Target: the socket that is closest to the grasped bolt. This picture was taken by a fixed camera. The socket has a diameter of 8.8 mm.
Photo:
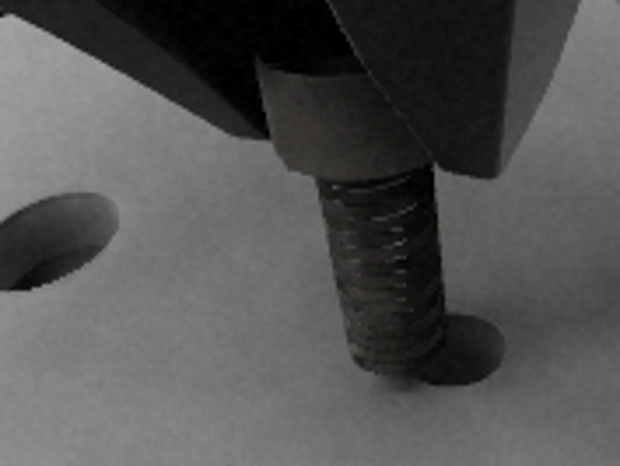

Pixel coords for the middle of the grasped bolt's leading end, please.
[398, 340]
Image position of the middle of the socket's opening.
[452, 347]
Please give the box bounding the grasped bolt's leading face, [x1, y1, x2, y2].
[348, 306, 448, 376]
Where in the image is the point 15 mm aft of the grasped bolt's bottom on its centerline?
[377, 192]
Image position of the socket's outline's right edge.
[505, 343]
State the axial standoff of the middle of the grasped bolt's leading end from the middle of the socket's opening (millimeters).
2.6
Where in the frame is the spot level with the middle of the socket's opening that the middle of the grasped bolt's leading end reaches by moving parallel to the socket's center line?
[400, 362]
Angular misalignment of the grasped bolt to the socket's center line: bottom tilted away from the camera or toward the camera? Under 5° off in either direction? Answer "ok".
ok
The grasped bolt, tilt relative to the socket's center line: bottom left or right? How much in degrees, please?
1° right
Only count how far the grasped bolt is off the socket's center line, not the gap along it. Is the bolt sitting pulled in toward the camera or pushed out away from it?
Pulled in toward the camera, 1.2 mm.
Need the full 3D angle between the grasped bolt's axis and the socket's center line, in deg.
1
